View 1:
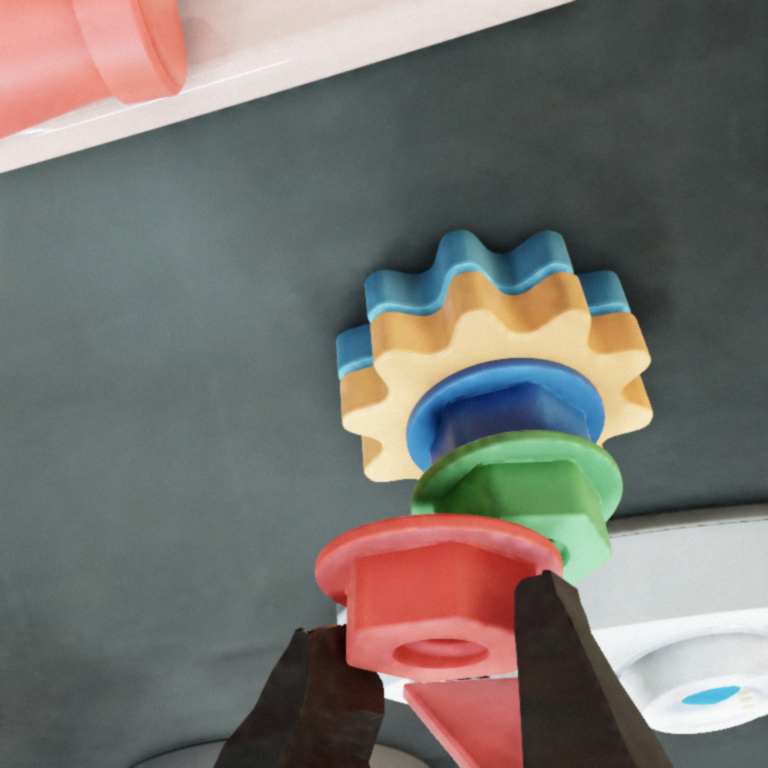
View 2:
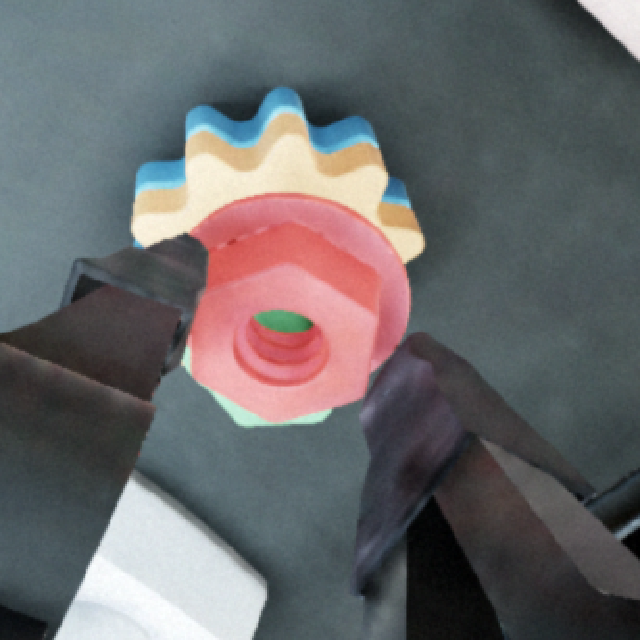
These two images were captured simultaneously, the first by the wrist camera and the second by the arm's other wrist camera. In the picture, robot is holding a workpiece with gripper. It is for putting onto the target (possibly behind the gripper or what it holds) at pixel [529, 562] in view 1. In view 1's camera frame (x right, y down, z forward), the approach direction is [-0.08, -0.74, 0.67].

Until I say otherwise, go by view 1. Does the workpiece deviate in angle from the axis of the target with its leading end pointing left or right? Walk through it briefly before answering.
Leading end at [438, 565]
10 mm back along its center line: [440, 635]
If it were straight, that would be at [446, 630]
The difference has a component of 7.6 px left
At about 7.46 px/mm, that's 7.6 / 7.46 = 1.0 mm
Its rear end leans asin(1.0 / 10) = 6° that way, so its leading end points right
=> right
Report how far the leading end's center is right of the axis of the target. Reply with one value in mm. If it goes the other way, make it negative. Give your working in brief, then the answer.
Leading end at [438, 565], target at [529, 562]
Gap along the axis ≈ 5.7 mm
Pushed straight on, it lands at [433, 530]
Its miss has a component of 89.0 px left
Scale that way ≈ 6.71 px/mm
Offset = 89.0 / 6.71 = 13.3 mm
=> -13.3
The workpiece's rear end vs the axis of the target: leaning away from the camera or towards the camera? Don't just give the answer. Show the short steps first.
If it were straight, the workpiece would be seen about 60° from end-on
It's seen about 67° from end-on
Its rear end leans 67 - 60 = 7° away from the camera, so its leading end points towards the camera
=> away
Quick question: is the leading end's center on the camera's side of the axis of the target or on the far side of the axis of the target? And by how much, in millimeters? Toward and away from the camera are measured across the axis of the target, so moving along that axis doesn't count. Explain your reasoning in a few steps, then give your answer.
View 1: leading end at [438, 565], target at [529, 562]
View 2: leading end at [288, 295], target at [281, 371]
Let g be the gap along the axis, d the offset away from view 1's camera, and s the offset to the right in view 1
s ≈ -13.3 mm
In view 1 it looks -1.8 mm out along the axis: 0.87 g + 0.49 d + 0.03 s = -1.8
In view 2 it looks 2.3 mm across the axis (right is positive): -0.8 d + 0.61 s = 2.3
Solving: g = 5.7 mm, d = -13.0 mm
=> camera's side, 13.0 mm
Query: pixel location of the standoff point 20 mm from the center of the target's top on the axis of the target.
[555, 687]
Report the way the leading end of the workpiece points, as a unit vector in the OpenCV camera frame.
[0.00, -0.83, 0.56]
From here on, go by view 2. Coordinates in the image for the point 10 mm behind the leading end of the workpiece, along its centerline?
[282, 338]
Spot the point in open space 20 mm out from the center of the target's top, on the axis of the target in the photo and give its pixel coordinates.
[291, 459]
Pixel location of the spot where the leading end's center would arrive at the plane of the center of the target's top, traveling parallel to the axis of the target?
[284, 274]
